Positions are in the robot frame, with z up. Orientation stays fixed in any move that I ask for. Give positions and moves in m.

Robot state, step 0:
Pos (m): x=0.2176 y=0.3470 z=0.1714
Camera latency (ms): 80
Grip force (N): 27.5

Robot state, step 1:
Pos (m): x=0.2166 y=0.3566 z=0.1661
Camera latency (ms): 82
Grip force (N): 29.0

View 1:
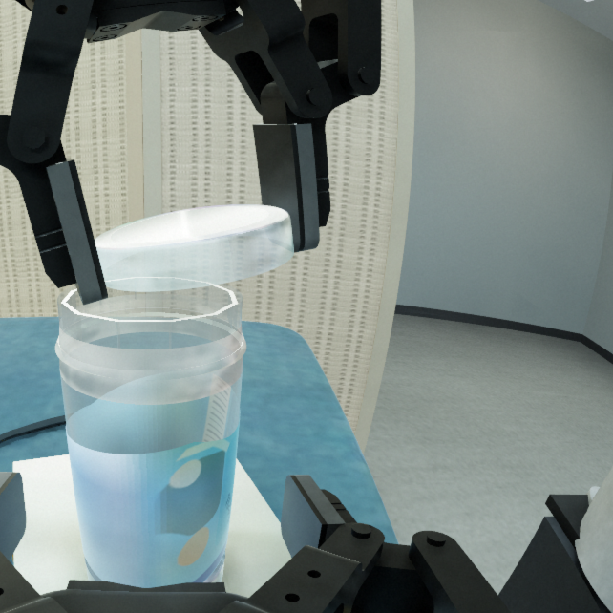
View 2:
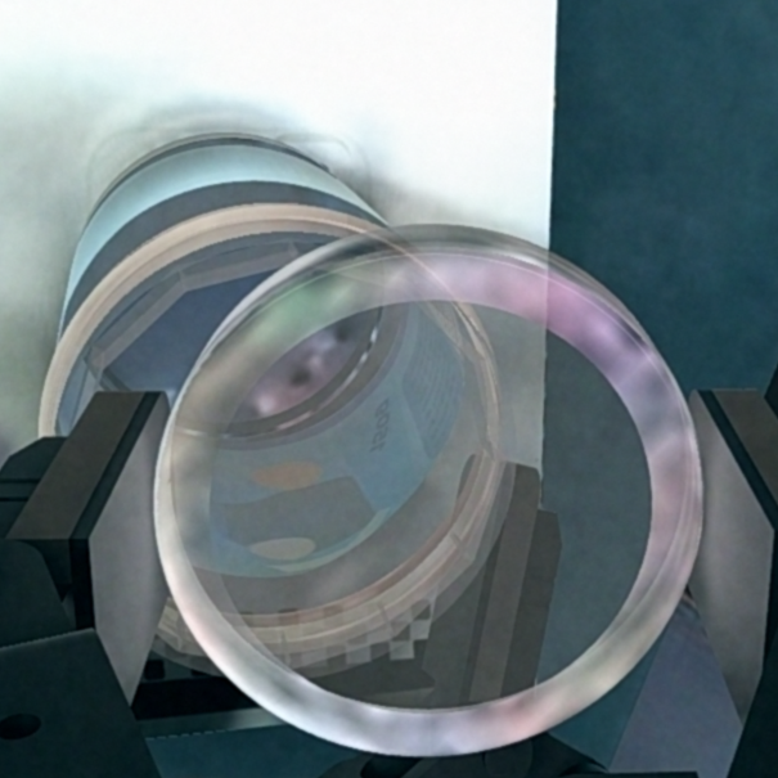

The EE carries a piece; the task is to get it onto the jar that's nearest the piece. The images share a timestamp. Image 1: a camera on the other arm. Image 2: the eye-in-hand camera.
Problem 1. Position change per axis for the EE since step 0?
x=-0.0010 y=0.0096 z=-0.0053
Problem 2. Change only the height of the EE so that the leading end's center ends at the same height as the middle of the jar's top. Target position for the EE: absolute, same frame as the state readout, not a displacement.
x=0.2166 y=0.3566 z=0.1564
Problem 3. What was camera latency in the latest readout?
82 ms
